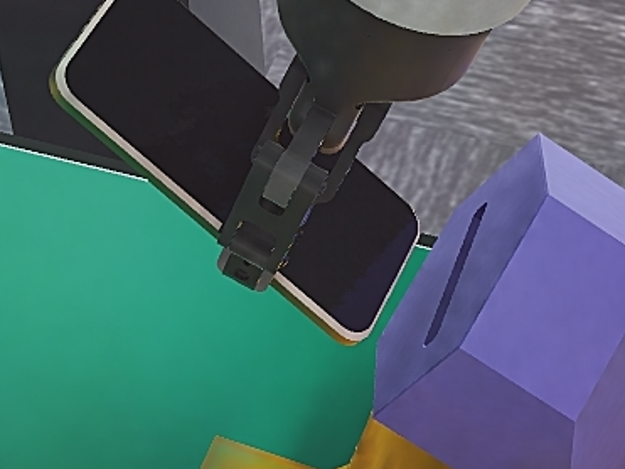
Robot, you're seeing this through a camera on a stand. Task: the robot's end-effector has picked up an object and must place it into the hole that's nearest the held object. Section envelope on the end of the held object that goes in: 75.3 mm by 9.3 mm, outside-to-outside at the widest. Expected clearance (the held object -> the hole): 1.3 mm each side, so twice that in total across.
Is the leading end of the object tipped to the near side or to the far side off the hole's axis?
Far side
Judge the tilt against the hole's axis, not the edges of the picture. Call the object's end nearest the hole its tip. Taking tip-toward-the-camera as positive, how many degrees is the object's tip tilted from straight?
-4 degrees
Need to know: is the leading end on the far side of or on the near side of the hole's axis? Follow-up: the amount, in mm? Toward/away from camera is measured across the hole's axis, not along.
Hard to tell from this view: somewhere between 7.0 mm to the near side and 6.0 mm to the far side. I'd look again from closer, or from another side.
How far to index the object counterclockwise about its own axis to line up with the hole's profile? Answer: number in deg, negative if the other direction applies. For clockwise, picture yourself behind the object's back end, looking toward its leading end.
2
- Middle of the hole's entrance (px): (456, 272)
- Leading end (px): (391, 287)
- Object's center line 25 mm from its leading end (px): (347, 248)
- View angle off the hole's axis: 76 deg
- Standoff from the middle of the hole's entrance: 20.2 mm
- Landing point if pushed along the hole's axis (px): (432, 313)
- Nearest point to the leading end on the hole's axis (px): (416, 246)
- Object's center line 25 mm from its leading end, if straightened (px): (341, 254)
